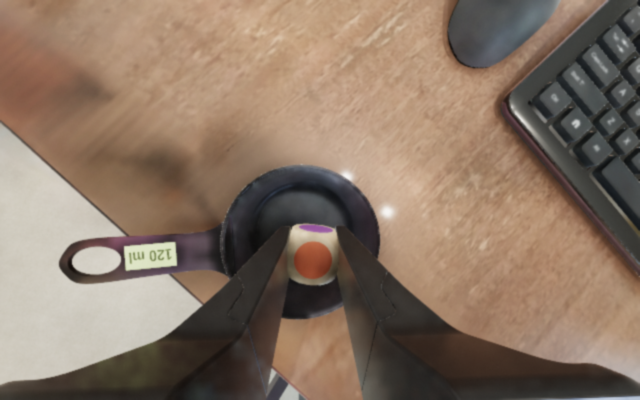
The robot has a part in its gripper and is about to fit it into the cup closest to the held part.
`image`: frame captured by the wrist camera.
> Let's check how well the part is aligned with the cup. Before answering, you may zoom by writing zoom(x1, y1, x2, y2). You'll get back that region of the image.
zoom(110, 40, 440, 370)
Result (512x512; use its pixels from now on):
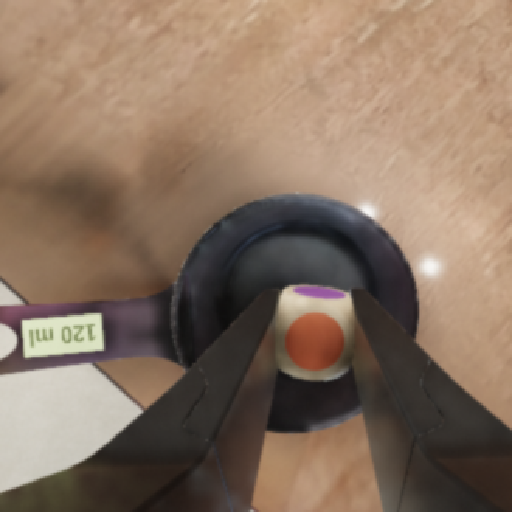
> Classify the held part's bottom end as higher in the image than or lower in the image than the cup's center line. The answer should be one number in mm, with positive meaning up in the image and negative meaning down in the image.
0.0
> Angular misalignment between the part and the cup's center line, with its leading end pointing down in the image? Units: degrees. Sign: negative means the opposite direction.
-4
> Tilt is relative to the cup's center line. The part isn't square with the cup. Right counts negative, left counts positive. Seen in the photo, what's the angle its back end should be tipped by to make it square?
-3°
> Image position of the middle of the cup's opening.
(299, 313)
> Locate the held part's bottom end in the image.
(315, 318)
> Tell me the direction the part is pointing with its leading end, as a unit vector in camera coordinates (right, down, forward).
[-0.03, -0.07, 1.00]
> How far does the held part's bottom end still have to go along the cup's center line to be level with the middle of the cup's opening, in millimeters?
Hard to tell when looking along the axis: probably 6 to 19 mm. A side view would settle it.
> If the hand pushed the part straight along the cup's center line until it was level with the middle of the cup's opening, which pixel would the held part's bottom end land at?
(313, 313)
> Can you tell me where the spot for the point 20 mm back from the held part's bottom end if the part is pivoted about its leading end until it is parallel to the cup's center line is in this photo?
(319, 334)
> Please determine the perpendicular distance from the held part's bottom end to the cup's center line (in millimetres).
4.9 mm
